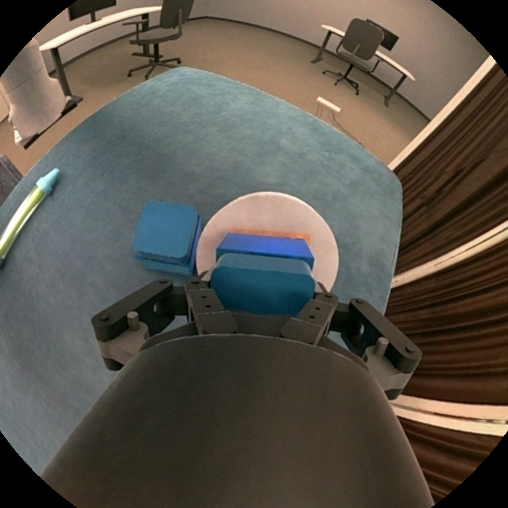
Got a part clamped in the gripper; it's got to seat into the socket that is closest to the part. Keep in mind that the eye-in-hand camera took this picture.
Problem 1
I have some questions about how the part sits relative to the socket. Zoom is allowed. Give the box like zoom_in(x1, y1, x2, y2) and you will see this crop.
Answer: zoom_in(190, 190, 350, 350)
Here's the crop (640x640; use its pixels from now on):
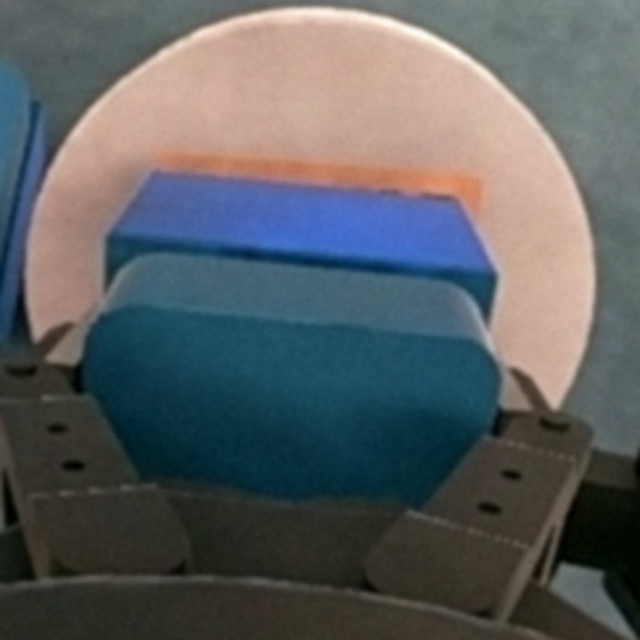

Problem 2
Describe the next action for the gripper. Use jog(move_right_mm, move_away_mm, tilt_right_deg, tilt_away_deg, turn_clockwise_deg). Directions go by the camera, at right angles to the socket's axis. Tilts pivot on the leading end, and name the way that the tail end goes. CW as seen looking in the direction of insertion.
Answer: jog(3.2, 7.2, -1, 0, -1)

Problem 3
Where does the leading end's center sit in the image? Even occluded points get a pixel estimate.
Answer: (292, 328)

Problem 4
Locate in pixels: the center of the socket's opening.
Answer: (307, 314)

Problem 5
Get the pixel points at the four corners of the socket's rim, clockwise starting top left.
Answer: (176, 174), (459, 196), (422, 437), (172, 416)

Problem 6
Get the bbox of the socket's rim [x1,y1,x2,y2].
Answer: [172, 174, 459, 437]

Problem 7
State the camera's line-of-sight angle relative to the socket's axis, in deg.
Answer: 25

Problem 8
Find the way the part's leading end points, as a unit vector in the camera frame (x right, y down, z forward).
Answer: [0.07, -0.36, 0.93]

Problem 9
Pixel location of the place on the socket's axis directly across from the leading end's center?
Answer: (304, 359)

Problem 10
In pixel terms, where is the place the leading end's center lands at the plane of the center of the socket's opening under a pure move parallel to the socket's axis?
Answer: (296, 285)
